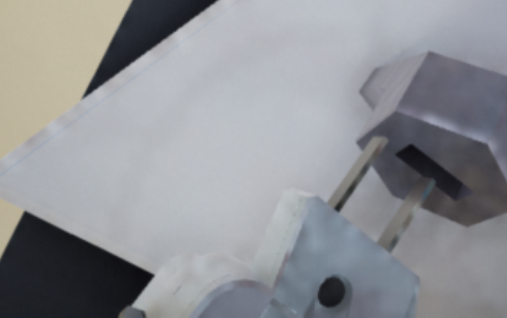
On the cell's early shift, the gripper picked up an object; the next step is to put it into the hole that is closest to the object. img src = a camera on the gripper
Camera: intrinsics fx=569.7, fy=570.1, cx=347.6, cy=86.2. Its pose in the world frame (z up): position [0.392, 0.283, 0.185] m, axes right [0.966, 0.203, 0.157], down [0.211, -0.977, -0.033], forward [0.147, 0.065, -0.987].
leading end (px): [404, 158]
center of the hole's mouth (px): [434, 173]
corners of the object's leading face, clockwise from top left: [372, 136], [384, 135], [437, 181], [423, 179]
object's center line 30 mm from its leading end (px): [311, 298]
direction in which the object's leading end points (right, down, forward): [0.57, -0.76, 0.30]
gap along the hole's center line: 1.5 mm
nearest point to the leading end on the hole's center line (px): [431, 179]
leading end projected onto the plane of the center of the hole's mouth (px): [408, 152]
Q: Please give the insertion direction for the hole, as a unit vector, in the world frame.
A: [0.38, 0.79, -0.47]
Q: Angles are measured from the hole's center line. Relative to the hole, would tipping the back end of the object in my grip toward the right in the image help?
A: Yes
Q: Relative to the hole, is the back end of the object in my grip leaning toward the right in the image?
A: No
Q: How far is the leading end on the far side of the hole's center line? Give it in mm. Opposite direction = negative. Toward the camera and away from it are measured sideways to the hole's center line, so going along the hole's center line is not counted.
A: -2.1
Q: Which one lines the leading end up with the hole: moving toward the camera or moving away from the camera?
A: away
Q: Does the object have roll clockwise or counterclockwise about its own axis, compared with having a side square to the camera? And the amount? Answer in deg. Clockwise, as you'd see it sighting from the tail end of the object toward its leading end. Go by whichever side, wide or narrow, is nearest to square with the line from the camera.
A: clockwise, 24°
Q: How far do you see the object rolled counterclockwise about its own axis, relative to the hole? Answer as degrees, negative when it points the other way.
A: -10
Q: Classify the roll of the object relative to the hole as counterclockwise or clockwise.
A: clockwise
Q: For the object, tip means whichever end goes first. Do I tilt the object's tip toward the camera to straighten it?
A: No.
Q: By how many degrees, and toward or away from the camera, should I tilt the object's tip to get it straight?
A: 17 degrees, away from the camera.
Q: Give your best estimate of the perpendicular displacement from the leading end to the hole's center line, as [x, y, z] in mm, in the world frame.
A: [5.8, -2.8, 0.0]
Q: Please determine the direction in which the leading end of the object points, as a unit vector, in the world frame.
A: [0.43, 0.88, -0.18]
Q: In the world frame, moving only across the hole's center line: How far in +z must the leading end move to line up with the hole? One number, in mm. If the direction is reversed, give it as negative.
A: 0.0
